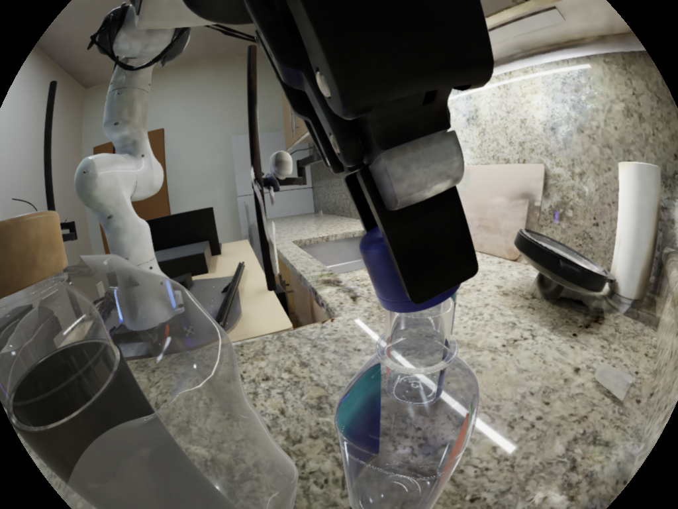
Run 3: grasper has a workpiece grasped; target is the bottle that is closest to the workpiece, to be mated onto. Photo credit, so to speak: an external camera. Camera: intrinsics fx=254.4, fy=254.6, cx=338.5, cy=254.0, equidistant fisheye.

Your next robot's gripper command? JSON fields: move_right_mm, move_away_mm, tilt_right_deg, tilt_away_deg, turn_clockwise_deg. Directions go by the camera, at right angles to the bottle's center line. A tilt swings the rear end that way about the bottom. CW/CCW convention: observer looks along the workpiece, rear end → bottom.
{"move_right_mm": 0.1, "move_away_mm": 0.0, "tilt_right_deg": 17, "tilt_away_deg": 7, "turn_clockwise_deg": 0}
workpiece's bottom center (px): [419, 286]
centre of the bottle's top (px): [419, 302]
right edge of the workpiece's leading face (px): [462, 275]
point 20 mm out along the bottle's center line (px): [420, 247]
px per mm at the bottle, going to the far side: 1.2
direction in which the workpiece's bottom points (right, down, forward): [0.38, 0.89, 0.26]
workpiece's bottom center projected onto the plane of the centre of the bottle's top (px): [419, 302]
